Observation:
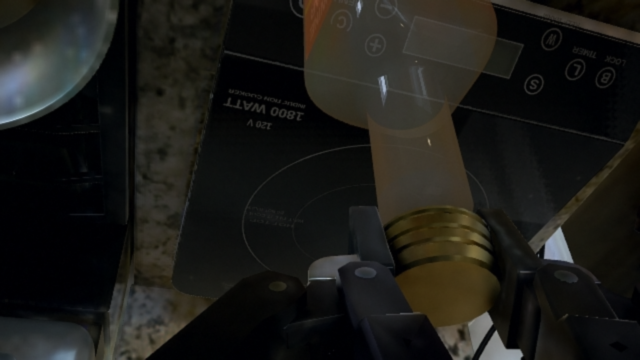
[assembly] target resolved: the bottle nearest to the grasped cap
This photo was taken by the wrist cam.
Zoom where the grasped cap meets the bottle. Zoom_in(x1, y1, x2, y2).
zoom_in(320, 110, 530, 320)
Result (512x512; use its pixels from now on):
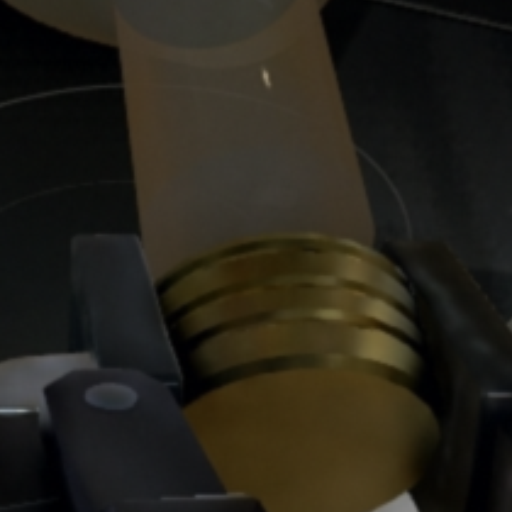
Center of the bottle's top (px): (258, 248)
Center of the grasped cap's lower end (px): (272, 326)
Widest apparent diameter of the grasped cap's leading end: 286 px
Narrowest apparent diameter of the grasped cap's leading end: 175 px
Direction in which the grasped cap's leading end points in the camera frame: [0.00, -0.71, 0.70]
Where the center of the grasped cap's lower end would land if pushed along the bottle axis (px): (265, 286)

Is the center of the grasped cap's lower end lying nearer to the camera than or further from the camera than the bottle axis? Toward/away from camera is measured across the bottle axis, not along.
Further

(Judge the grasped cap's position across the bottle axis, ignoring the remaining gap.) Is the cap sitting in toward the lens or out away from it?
out

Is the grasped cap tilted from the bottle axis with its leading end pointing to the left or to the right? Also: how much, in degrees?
Right, 1 deg

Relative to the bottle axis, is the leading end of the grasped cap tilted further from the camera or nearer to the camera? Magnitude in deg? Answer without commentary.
Further, 4 deg

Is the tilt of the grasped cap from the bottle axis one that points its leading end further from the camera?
Yes
